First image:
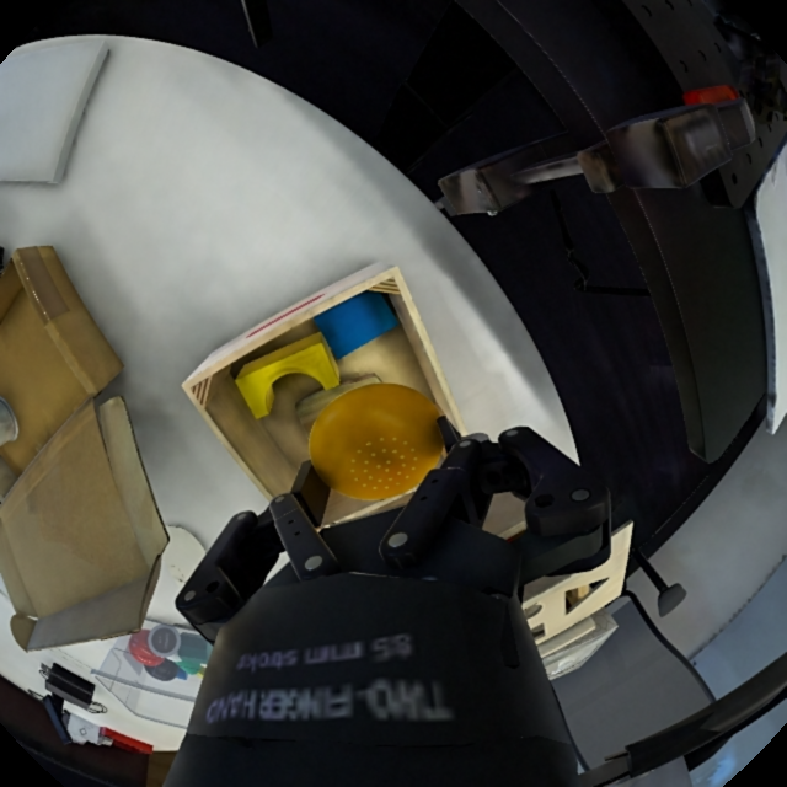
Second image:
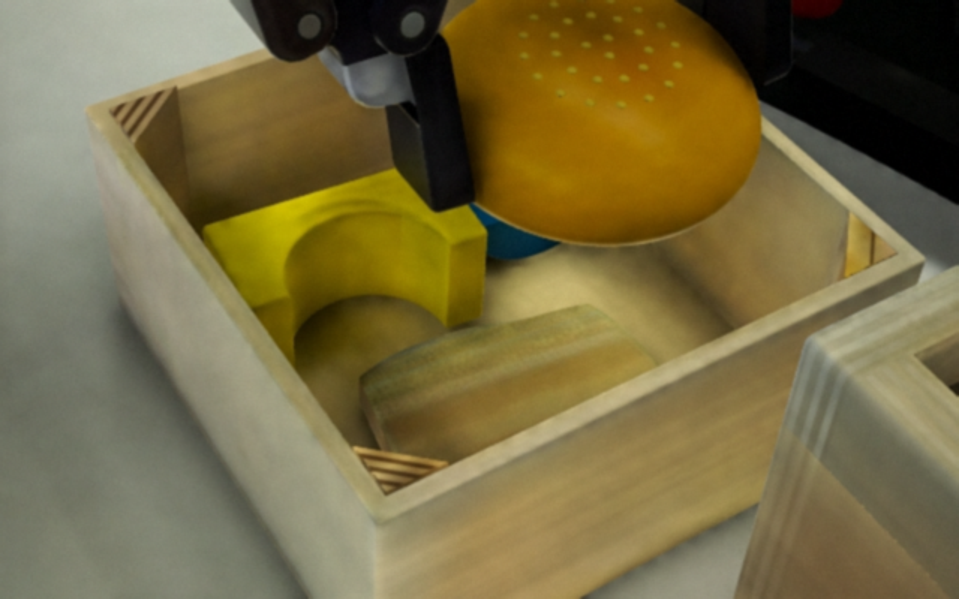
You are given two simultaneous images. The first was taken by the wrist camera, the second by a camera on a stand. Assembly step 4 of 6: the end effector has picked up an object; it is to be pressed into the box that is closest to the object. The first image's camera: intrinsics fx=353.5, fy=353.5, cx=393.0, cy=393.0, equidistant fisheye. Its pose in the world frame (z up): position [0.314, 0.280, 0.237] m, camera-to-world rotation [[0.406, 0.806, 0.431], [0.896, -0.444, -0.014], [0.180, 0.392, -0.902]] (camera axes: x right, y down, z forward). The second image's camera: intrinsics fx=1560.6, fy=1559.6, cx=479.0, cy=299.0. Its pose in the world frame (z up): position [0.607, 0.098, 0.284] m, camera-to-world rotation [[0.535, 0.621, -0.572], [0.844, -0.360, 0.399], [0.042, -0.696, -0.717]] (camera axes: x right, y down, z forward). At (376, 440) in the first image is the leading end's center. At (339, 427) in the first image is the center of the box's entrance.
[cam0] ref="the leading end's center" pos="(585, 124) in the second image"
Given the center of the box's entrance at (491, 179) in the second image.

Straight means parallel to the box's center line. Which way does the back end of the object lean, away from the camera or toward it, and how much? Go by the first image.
Away from the camera, 6 degrees.
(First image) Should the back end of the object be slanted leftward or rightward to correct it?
It should be slanted leftward.
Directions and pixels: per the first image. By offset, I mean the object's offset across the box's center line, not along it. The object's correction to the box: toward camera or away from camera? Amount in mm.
Toward camera, 3.3 mm.
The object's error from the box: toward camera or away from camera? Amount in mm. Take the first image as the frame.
Away from camera, 3.3 mm.
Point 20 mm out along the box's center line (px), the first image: (341, 446)
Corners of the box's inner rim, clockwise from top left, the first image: (189, 388), (393, 276), (471, 457), (304, 534)
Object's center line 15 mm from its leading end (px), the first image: (382, 458)
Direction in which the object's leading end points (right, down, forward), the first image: [-0.22, -0.47, 0.85]
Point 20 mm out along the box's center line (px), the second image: (495, 106)
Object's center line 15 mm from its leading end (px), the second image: (596, 70)
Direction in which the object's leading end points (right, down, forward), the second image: [-0.09, 0.63, 0.77]
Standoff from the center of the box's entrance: 15.0 mm
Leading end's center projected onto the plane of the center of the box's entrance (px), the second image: (579, 178)
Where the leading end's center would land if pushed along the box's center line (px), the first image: (372, 427)
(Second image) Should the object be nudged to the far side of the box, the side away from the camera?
No
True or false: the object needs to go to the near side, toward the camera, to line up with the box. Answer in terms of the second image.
True
